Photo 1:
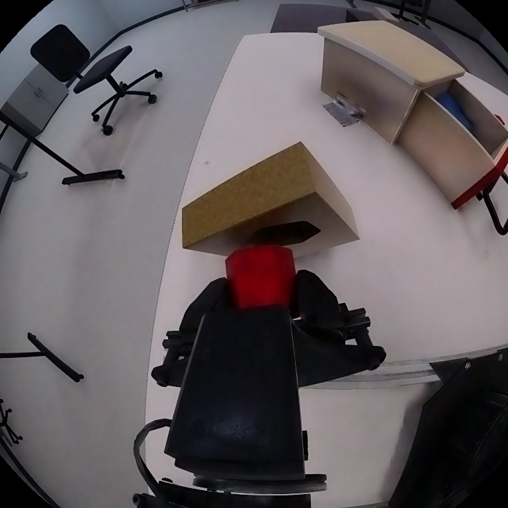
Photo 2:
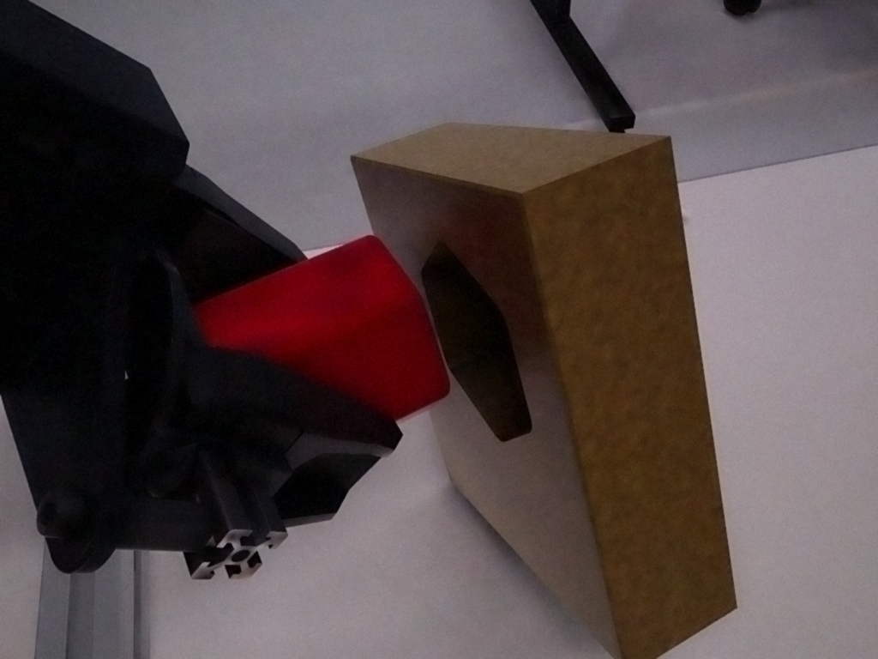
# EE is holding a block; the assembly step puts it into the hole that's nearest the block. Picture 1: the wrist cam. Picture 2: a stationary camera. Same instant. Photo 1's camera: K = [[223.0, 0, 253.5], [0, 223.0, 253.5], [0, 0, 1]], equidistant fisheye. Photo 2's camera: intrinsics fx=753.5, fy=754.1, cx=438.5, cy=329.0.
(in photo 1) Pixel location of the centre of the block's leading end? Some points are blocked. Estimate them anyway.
(258, 253)
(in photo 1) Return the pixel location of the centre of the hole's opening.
(283, 236)
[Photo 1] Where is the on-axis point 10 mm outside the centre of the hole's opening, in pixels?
(286, 252)
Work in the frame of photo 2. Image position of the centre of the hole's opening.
(471, 345)
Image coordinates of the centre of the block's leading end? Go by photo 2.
(408, 321)
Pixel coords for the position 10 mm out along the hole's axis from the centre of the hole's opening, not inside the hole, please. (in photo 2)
(429, 364)
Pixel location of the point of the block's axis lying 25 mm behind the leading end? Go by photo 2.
(305, 367)
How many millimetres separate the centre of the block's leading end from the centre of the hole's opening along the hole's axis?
6.5 mm
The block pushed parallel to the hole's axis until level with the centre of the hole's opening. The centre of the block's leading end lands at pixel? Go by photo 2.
(434, 310)
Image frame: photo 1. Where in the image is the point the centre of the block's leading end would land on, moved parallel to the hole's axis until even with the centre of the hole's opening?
(256, 243)
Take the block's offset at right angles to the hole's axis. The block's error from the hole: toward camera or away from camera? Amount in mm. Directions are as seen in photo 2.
Away from camera, 15.1 mm.
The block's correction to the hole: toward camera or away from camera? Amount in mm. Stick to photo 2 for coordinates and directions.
Toward camera, 15.1 mm.
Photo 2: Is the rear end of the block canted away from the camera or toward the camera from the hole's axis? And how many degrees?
away, 1.1°
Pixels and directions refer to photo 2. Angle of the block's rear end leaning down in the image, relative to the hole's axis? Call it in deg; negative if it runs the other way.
1.2
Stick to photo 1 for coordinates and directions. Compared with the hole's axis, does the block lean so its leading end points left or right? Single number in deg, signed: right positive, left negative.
-0.3
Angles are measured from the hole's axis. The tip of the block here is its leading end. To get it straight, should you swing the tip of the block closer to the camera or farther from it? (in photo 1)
farther
